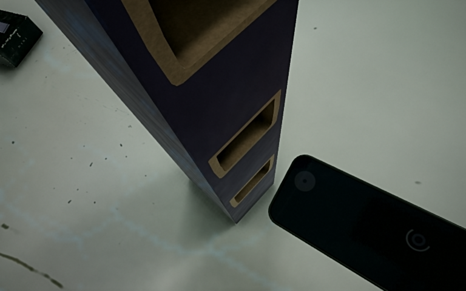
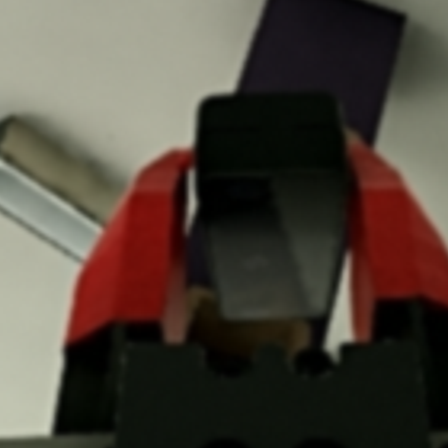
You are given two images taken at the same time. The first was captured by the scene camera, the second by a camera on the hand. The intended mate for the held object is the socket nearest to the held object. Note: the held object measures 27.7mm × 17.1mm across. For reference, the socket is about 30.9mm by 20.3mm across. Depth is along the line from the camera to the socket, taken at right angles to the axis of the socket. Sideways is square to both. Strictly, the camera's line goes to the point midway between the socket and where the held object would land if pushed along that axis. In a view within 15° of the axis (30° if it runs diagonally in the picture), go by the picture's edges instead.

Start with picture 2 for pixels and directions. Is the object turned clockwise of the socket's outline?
No.
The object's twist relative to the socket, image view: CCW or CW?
CCW
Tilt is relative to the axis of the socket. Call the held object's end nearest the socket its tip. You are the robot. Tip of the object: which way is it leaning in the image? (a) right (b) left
a
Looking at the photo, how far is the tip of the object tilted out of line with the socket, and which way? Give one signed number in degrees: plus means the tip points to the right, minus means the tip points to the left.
8.7°
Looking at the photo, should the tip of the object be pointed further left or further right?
It should be pointed further left.
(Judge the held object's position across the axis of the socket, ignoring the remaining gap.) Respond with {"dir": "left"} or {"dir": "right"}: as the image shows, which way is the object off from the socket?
{"dir": "right"}
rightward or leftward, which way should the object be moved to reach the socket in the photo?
leftward
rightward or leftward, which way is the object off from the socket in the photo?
rightward
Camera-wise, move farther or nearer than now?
Nearer
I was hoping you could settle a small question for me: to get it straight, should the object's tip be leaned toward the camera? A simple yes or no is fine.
Yes
